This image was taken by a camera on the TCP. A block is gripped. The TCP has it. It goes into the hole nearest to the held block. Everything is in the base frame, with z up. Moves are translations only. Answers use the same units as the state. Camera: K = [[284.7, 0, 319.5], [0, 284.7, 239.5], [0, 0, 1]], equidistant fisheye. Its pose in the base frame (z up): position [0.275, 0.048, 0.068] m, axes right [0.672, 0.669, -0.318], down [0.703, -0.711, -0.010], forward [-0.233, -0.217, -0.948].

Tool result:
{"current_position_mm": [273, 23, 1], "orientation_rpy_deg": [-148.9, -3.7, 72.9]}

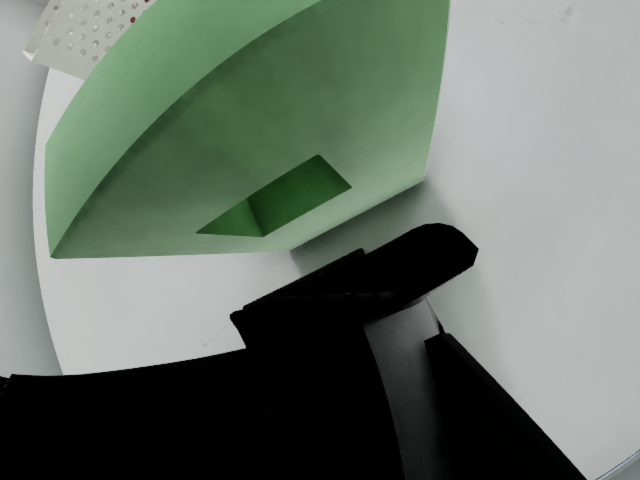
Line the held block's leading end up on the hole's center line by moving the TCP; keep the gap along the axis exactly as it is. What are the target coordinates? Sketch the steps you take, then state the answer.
Now at [273, 23, 1]
Move by [1, 3, 8]
x: 273 + 1 = 274
y: 23 + 3 = 26
z: 1 + 8 = 9
Answer: [274, 26, 9]
